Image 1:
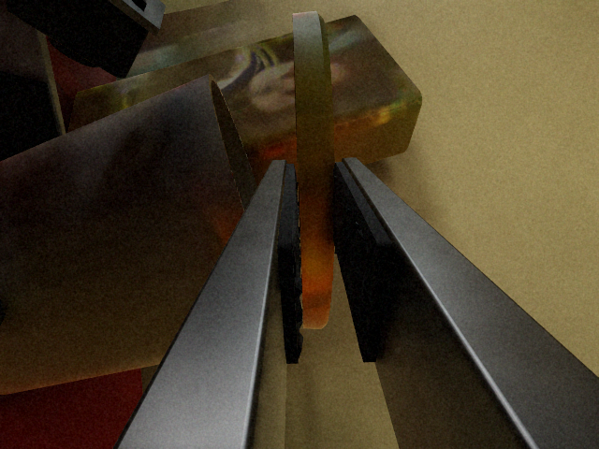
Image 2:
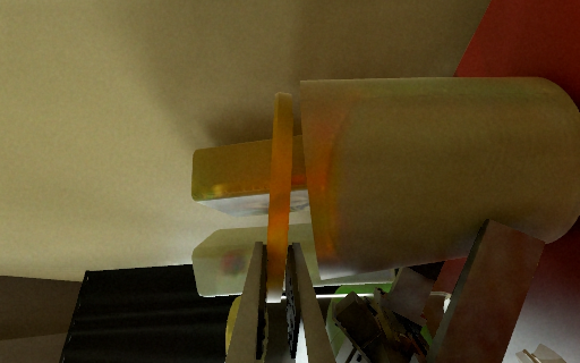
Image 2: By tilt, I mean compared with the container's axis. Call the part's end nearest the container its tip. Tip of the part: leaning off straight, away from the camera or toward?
Away
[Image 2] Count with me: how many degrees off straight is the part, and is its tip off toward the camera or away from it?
12 degrees, away from the camera.
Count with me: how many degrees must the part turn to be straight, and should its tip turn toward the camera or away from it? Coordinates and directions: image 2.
12 degrees, toward the camera.
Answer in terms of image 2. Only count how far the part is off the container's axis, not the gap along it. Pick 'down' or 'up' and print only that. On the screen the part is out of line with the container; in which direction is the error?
down
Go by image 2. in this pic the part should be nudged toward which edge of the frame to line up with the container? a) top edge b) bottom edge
a
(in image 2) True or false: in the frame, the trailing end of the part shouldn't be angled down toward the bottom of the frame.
False
